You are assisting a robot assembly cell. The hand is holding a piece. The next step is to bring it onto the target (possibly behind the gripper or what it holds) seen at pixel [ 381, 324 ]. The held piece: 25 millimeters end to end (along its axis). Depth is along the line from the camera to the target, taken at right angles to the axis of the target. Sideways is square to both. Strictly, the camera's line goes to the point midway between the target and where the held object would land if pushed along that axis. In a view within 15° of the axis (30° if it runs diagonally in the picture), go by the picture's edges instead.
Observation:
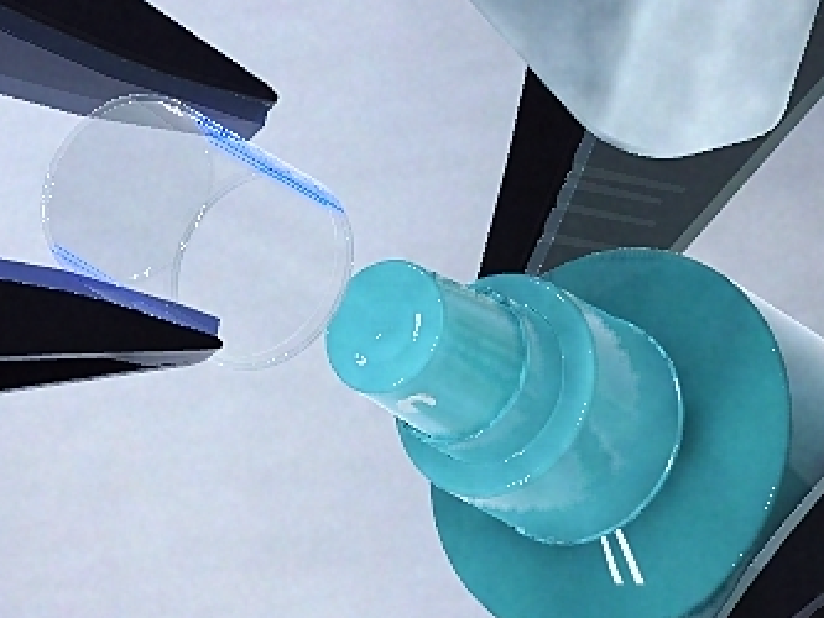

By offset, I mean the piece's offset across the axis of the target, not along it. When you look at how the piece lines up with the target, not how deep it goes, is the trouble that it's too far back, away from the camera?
No
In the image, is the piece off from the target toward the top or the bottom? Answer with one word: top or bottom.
bottom
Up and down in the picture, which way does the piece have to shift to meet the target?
Up
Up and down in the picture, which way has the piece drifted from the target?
Down
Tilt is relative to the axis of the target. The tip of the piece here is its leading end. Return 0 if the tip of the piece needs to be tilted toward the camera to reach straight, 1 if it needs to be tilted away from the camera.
0
